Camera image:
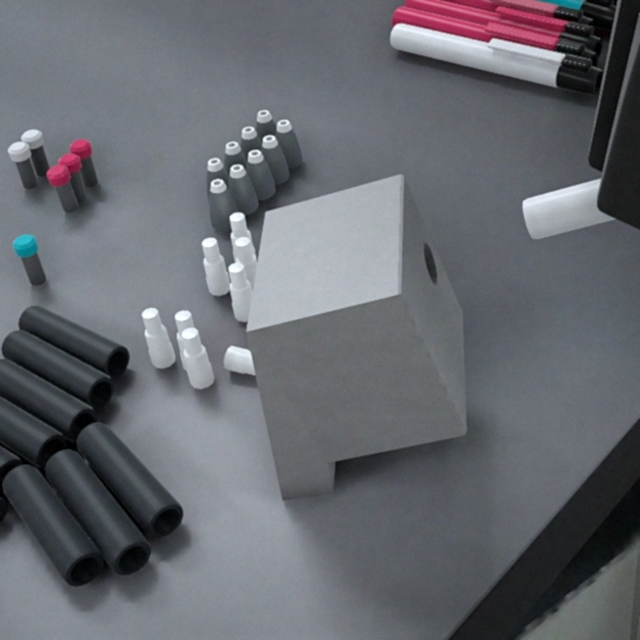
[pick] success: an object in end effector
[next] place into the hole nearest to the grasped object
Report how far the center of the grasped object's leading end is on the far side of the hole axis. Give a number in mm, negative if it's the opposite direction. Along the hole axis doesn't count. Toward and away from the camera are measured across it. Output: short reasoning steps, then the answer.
Leading end at (528, 219), hole at (430, 263)
Gap along the axis ≈ 23.2 mm
Pushed straight in, it lands at (432, 244)
Its miss has a component of 6.2 px away from the camera
Scale that way ≈ 0.87 px/mm
Offset = 6.2 / 0.87 = 7.1 mm
=> 7.1
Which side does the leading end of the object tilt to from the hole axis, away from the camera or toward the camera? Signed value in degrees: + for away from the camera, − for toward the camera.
4
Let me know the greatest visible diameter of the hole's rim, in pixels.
44
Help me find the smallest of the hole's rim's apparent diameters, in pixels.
9
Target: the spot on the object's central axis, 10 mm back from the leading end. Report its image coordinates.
(571, 208)
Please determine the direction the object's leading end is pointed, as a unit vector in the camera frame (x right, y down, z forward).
[-0.90, 0.22, 0.38]
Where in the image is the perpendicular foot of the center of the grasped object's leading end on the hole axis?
(529, 238)
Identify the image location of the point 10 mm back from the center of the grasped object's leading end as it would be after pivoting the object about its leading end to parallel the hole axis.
(571, 208)
